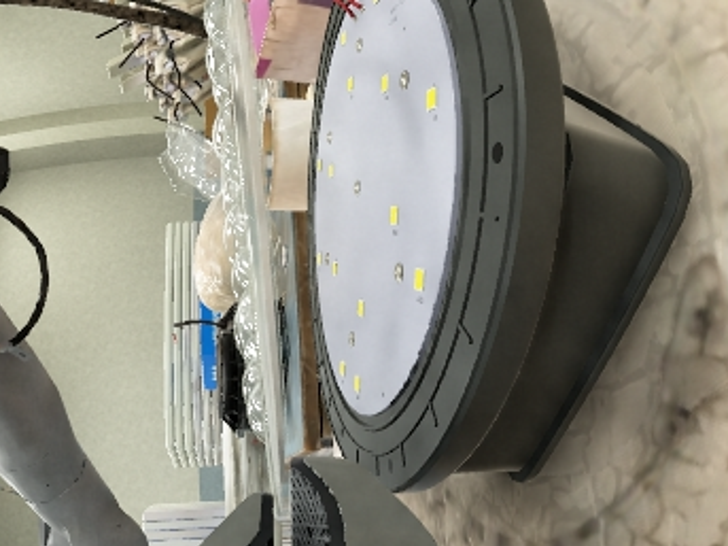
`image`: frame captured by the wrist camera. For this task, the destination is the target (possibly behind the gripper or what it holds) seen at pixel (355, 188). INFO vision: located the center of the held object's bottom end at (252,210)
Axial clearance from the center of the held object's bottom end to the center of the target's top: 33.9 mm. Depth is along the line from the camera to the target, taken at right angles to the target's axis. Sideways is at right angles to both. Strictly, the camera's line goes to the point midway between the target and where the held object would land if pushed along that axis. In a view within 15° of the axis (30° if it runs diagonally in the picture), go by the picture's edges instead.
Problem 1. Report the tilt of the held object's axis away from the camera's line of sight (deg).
89°
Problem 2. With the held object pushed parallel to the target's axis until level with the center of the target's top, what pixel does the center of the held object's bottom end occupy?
(355,213)
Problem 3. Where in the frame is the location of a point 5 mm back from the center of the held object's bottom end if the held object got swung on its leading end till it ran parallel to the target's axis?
(237,210)
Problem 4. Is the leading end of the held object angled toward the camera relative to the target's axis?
yes
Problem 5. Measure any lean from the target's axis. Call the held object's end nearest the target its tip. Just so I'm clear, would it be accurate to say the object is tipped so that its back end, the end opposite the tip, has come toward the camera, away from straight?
No
